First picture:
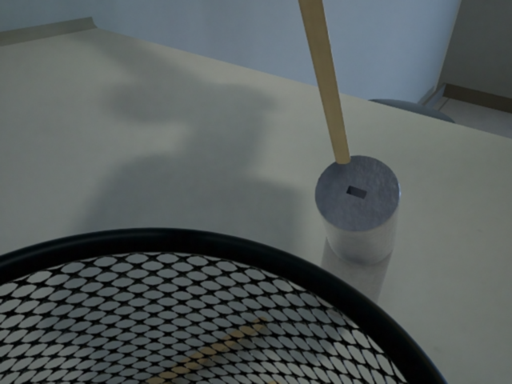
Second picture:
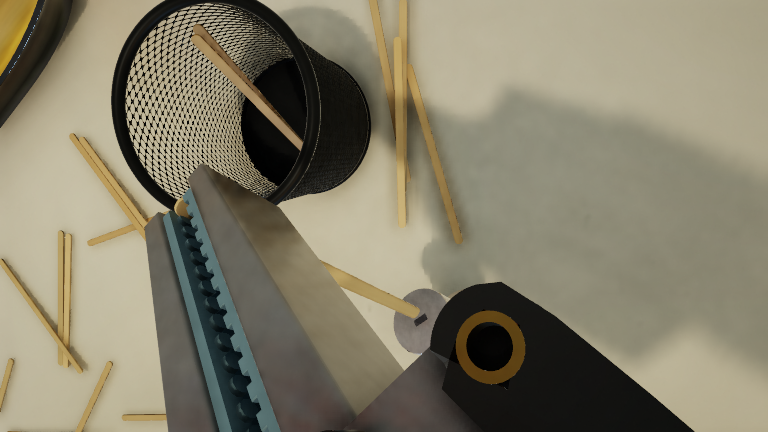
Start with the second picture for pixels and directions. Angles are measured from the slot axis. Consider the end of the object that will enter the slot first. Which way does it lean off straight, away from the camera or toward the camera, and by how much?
Away from the camera, 2°

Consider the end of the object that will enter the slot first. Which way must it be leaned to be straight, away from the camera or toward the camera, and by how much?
Toward the camera, 2°

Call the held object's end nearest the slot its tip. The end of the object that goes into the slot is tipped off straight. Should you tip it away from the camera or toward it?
toward

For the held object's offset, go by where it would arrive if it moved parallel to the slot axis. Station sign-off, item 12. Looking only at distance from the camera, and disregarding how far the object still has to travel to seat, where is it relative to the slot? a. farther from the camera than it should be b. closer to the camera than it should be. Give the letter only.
b

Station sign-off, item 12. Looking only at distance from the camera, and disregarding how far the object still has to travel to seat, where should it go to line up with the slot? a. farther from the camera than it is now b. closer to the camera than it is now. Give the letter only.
a

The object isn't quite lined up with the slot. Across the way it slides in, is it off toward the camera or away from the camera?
toward

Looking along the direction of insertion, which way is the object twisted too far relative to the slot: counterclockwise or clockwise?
counterclockwise

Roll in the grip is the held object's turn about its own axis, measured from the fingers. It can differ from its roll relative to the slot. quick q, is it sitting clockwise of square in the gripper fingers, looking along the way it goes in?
no

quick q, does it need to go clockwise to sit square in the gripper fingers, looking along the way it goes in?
yes
